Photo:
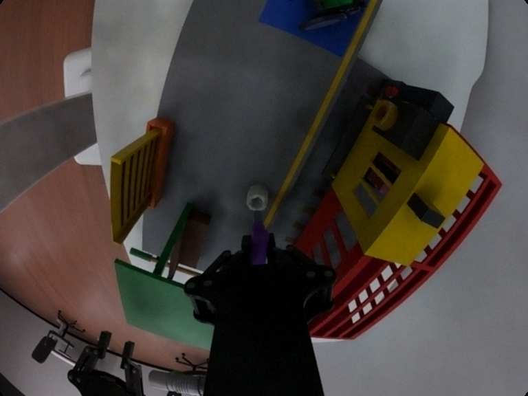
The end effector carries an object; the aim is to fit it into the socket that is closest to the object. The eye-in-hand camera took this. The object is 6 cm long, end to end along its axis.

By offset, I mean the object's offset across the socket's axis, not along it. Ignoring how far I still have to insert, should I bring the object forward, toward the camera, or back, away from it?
I should bring it back.
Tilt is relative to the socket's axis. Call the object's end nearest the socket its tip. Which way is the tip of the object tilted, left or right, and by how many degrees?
Left, 3.3 degrees
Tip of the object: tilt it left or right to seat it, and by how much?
Right by 3.3°
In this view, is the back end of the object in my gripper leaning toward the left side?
No
